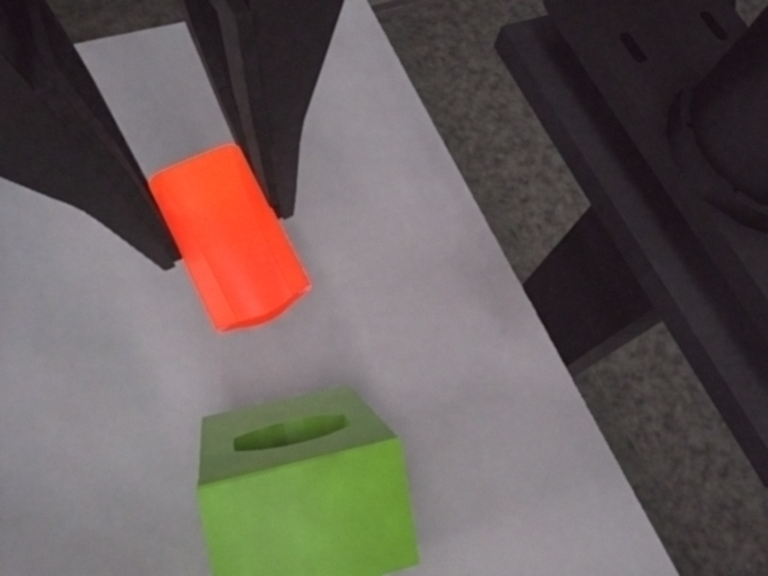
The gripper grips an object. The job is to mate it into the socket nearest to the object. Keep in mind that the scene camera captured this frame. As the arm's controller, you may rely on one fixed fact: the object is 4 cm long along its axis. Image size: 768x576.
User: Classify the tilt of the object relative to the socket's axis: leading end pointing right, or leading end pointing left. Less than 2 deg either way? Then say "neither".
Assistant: Right
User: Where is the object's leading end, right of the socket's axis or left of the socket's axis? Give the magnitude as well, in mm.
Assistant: Left, 0.7 mm
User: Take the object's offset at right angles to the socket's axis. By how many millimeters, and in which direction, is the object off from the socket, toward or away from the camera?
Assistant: 8.6 mm away from the camera
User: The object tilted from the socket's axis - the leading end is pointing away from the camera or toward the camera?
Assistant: Toward
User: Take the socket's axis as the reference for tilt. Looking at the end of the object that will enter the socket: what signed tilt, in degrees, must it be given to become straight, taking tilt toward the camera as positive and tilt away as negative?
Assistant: -15°
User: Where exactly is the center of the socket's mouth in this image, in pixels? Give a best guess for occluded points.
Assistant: (291, 432)
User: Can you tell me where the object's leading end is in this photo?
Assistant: (268, 317)
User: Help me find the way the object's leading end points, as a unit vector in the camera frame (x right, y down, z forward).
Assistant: [0.46, 0.89, -0.09]
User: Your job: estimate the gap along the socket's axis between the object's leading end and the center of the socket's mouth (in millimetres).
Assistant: 25.4 mm
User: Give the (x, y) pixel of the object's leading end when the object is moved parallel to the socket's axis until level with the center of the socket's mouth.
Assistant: (286, 421)
